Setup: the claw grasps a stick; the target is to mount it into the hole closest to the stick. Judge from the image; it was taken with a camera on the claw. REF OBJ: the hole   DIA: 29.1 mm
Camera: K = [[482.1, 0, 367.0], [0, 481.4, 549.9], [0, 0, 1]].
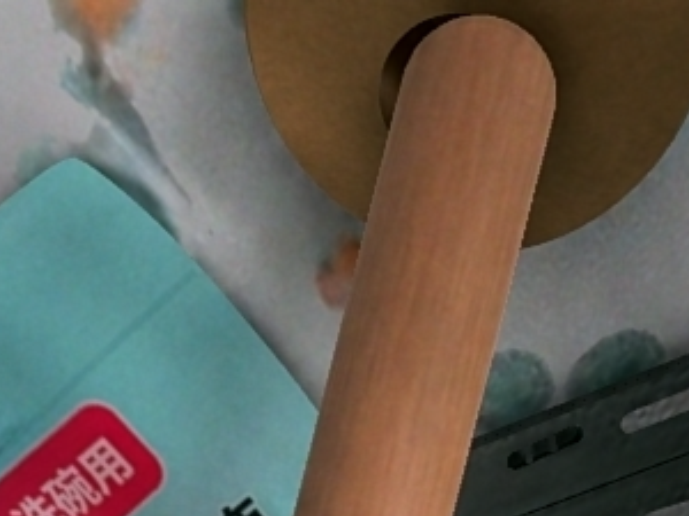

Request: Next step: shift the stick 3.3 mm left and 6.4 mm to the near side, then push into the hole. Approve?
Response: No. That move goes the wrong way. Swing the stick's back end 5 deg to the near side, pivoting on its leading end. Shift the stick 3.3 mm left and 6.4 mm to the far side. Then slide it straight in.
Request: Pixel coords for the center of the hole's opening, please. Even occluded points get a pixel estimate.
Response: (456, 107)
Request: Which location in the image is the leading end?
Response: (480, 88)
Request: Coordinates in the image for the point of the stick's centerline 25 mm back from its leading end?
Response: (443, 234)
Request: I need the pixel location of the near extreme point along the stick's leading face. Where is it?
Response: (500, 8)
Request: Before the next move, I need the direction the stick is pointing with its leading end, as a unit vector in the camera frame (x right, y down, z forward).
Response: [0.24, -0.97, -0.04]
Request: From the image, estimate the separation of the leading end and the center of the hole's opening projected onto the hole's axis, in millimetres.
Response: 2.3
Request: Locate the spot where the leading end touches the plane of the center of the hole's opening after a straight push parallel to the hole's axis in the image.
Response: (483, 76)
